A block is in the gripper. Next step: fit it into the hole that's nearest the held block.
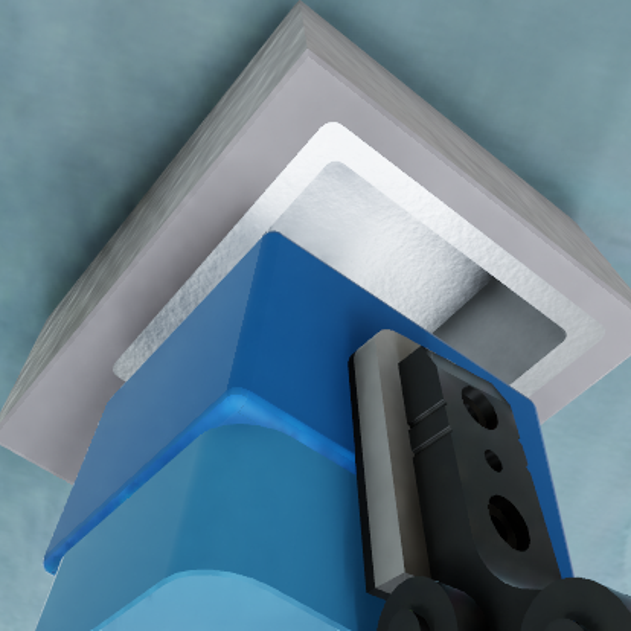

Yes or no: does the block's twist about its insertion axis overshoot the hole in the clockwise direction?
No

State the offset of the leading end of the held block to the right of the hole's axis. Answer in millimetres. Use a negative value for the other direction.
-10.3

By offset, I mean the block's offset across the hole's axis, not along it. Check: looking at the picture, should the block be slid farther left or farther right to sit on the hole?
Farther right

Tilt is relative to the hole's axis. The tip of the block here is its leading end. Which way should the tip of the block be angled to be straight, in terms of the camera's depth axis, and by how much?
Away from the camera, 6.6°

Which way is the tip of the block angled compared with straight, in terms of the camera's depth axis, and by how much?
Toward the camera, 6.6°

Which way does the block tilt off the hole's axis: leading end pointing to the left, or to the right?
right

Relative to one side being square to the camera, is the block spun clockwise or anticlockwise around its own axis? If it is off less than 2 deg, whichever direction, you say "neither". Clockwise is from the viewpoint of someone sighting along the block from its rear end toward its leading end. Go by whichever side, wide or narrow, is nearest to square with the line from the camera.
clockwise

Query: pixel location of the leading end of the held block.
[306, 400]

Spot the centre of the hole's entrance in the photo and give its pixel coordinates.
[350, 352]

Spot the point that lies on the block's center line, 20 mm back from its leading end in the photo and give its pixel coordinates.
[297, 485]

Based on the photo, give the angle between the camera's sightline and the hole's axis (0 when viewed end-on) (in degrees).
38.3

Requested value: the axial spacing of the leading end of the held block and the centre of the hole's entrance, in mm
15.6

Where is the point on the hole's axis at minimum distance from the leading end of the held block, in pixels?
[357, 400]

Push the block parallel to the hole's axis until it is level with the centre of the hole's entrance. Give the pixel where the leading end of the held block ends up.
[304, 352]
